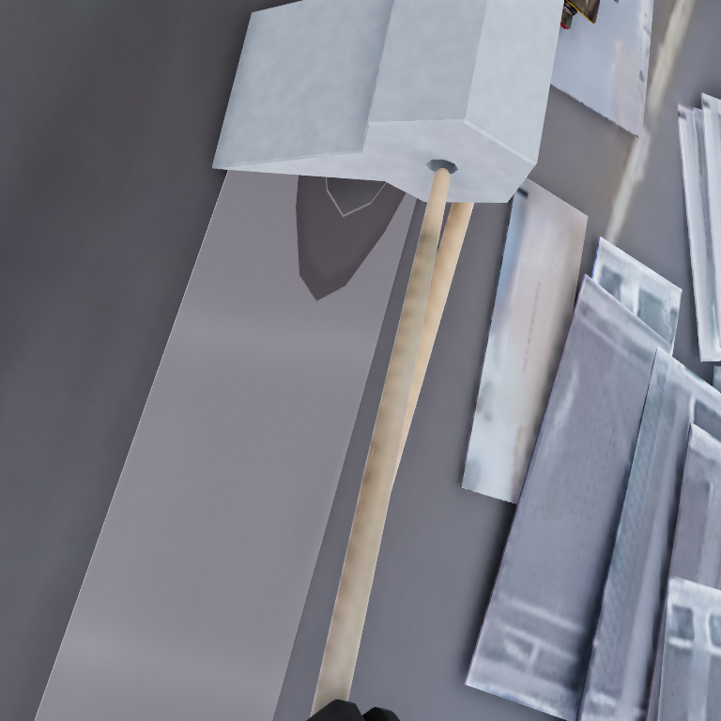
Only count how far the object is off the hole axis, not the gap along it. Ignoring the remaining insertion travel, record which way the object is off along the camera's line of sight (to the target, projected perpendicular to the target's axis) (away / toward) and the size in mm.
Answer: Toward, 2 mm

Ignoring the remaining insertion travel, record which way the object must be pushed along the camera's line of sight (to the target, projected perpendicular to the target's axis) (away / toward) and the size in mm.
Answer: Away, 2 mm

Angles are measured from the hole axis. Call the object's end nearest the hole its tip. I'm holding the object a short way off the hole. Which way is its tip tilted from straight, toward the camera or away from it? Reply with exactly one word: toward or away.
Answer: away

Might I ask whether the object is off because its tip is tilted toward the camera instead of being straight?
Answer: No

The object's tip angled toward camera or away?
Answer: away
